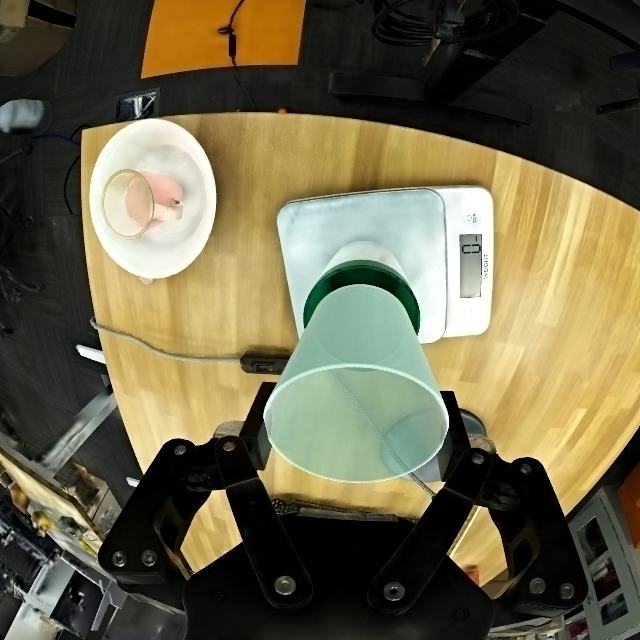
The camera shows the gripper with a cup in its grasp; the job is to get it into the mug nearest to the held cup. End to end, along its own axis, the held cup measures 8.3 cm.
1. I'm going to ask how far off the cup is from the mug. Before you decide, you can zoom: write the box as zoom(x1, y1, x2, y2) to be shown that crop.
zoom(260, 170, 560, 470)
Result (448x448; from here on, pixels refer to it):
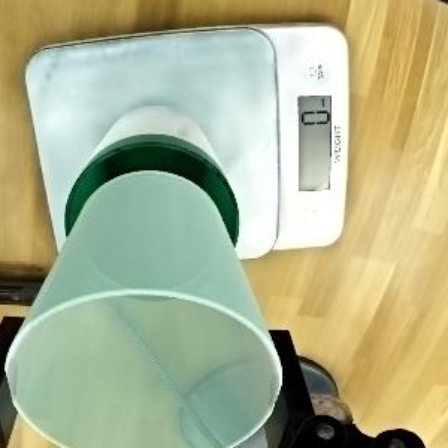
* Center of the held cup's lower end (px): (150, 234)
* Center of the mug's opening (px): (151, 228)
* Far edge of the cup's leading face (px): (145, 290)
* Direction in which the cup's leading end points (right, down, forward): [0.13, -0.52, 0.85]
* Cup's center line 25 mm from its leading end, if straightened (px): (147, 266)
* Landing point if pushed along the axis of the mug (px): (150, 226)
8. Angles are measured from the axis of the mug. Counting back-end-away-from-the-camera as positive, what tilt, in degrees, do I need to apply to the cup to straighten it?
-6 degrees
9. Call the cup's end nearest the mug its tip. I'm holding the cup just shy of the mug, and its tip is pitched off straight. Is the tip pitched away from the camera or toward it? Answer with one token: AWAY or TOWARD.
TOWARD
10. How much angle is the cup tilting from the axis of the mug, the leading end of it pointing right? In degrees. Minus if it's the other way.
-1
